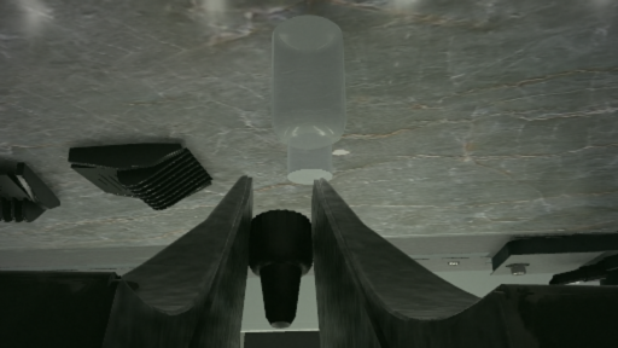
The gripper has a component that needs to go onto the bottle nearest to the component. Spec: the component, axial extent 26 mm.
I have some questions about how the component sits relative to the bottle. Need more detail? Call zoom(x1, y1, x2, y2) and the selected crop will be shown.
zoom(150, 78, 420, 348)
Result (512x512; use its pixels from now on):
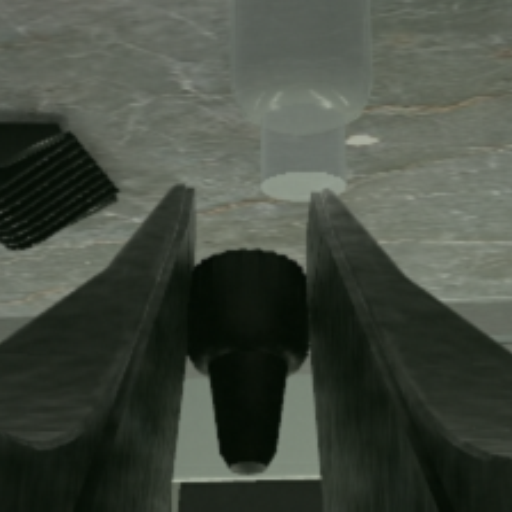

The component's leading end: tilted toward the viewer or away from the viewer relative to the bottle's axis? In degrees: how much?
Away, 13 degrees

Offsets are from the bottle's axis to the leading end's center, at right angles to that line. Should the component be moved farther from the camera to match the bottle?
Yes

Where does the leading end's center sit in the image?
(248, 277)

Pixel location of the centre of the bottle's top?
(303, 187)

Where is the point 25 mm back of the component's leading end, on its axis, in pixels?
(248, 464)

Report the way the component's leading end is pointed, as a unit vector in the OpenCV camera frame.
[-0.03, -0.83, 0.56]

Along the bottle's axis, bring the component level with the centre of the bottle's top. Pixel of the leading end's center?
(248, 183)
